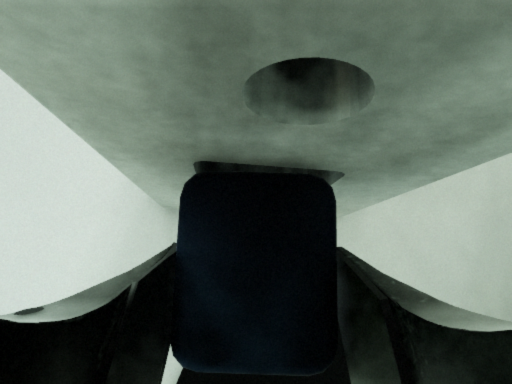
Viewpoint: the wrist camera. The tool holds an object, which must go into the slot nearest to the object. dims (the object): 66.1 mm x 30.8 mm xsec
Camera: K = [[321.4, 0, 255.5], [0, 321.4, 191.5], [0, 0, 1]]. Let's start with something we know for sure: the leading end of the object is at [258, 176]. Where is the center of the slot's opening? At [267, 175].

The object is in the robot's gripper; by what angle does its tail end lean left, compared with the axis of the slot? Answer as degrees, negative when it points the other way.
-1
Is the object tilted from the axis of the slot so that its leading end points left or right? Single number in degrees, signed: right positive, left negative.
-1
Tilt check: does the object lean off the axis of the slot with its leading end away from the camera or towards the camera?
Towards
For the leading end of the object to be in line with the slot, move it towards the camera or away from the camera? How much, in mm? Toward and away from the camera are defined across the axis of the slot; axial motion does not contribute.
3.8 mm away
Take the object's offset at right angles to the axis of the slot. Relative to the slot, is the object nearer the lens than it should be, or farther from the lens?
Nearer
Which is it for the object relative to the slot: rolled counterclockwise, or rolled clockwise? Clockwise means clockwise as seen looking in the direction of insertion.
Counterclockwise
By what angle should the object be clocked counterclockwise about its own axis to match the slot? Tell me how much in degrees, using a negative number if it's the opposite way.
-6
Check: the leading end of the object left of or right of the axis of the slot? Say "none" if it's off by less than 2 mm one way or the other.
Left
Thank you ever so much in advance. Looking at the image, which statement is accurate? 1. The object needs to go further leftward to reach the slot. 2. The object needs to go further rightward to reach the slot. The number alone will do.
2
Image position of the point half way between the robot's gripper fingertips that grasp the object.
[256, 243]
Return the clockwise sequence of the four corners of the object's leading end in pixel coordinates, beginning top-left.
[195, 168], [322, 171], [312, 183], [205, 180]
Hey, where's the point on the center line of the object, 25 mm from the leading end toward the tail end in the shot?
[257, 231]
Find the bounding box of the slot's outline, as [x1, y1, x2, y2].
[191, 159, 349, 188]
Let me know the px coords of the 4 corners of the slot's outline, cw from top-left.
[191, 159], [349, 172], [326, 188], [197, 179]
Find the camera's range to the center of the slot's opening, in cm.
15.1 cm
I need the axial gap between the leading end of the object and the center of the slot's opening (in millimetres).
1.6
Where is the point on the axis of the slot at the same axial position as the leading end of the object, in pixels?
[267, 179]
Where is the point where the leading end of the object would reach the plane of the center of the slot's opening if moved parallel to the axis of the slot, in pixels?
[258, 173]
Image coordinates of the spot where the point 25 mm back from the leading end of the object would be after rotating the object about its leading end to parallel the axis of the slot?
[255, 231]
